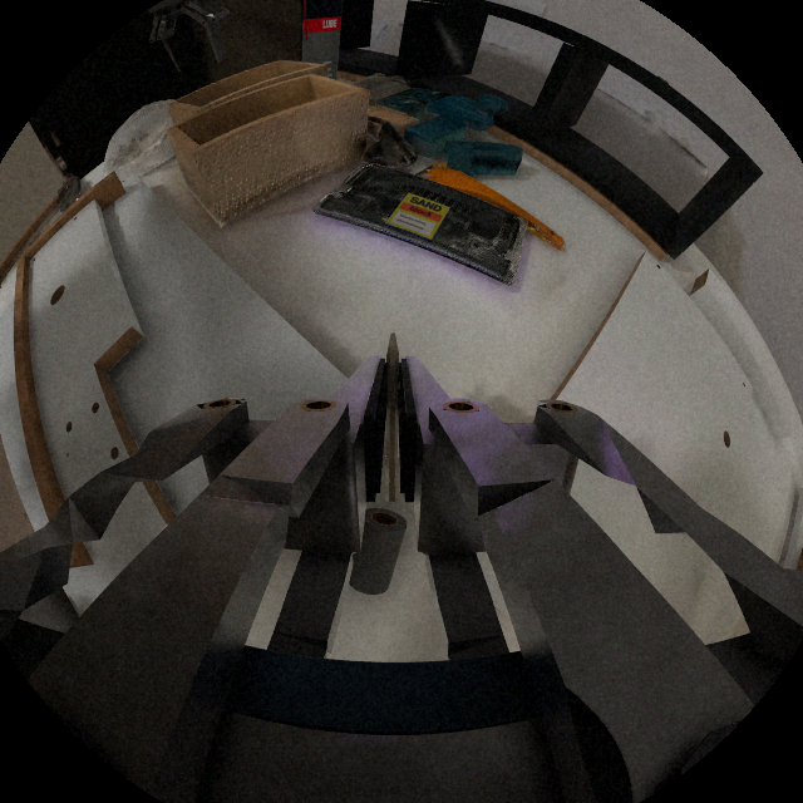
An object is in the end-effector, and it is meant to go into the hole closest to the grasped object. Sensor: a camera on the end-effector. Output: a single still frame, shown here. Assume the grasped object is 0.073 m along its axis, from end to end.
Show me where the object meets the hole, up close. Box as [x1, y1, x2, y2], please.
[340, 420, 470, 550]
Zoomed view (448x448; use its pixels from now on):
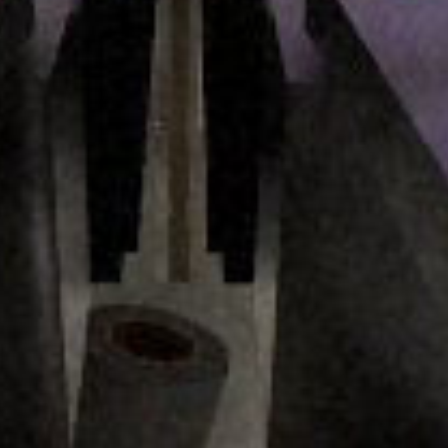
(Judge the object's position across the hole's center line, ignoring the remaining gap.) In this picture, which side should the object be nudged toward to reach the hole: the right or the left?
It should be nudged toward the left.
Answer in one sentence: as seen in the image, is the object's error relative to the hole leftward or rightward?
Its error is rightward.
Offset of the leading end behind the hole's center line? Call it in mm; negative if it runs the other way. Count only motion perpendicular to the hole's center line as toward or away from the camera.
-1
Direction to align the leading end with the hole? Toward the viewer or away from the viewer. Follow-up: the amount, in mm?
1 mm away
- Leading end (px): (178, 274)
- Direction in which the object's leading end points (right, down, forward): [-0.01, 0.99, 0.11]
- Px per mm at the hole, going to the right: 7.4
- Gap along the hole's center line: 11 mm
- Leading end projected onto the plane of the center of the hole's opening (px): (160, 345)
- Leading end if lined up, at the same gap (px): (169, 270)
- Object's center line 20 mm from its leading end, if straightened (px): (214, 131)
